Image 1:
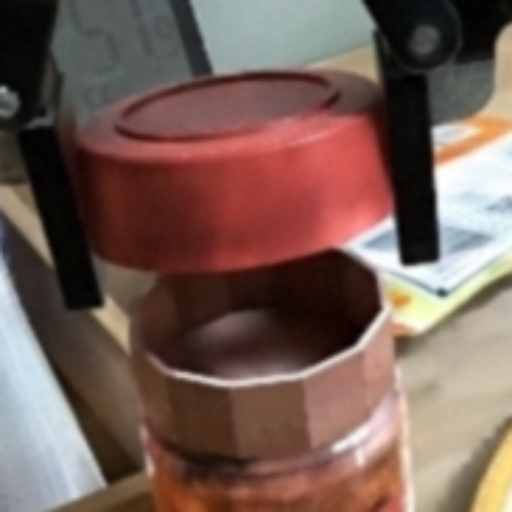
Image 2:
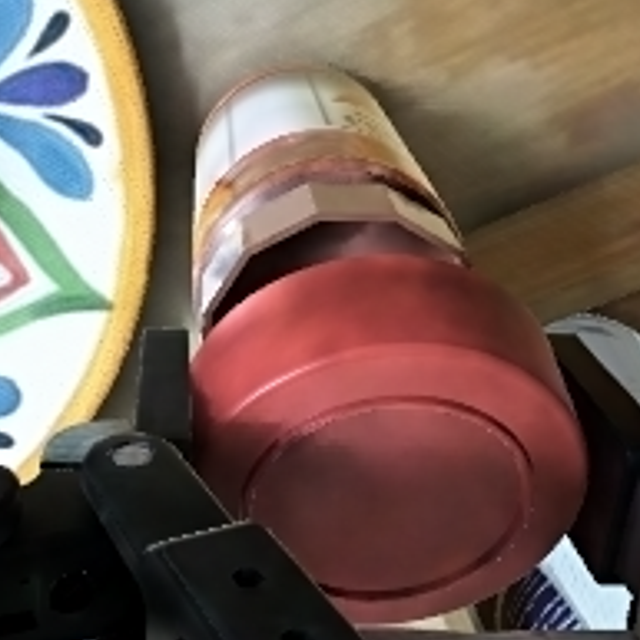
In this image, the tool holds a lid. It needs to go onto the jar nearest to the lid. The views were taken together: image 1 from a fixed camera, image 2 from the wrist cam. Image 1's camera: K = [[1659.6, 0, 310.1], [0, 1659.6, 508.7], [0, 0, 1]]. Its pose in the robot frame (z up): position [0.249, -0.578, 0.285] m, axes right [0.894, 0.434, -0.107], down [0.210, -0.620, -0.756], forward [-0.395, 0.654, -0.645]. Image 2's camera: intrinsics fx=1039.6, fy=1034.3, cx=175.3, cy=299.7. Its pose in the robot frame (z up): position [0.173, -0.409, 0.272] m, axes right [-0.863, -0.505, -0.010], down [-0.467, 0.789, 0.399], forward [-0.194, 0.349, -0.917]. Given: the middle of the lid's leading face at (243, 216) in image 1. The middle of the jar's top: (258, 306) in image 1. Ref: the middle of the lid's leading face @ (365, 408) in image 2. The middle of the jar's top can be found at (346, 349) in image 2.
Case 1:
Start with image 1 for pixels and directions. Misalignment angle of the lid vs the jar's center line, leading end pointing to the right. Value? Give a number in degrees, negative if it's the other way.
0
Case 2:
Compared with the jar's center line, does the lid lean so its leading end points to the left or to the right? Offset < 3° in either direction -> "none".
none
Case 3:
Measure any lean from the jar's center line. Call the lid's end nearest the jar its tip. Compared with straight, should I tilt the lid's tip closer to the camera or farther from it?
Farther from the camera.
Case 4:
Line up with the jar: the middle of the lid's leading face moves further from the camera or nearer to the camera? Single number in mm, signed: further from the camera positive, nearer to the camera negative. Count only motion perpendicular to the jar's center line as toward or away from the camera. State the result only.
-0.7
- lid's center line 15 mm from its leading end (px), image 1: (230, 134)
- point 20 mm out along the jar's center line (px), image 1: (243, 212)
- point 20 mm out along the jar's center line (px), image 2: (365, 408)
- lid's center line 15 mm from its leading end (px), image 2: (381, 480)
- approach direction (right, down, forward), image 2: [0.01, -0.40, 0.92]
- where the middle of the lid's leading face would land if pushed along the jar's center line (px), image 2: (348, 353)
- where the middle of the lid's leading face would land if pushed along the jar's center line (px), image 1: (256, 304)
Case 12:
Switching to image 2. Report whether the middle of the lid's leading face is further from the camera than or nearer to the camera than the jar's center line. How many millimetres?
further, 0.8 mm
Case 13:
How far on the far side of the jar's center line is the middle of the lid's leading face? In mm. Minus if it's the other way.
0.8
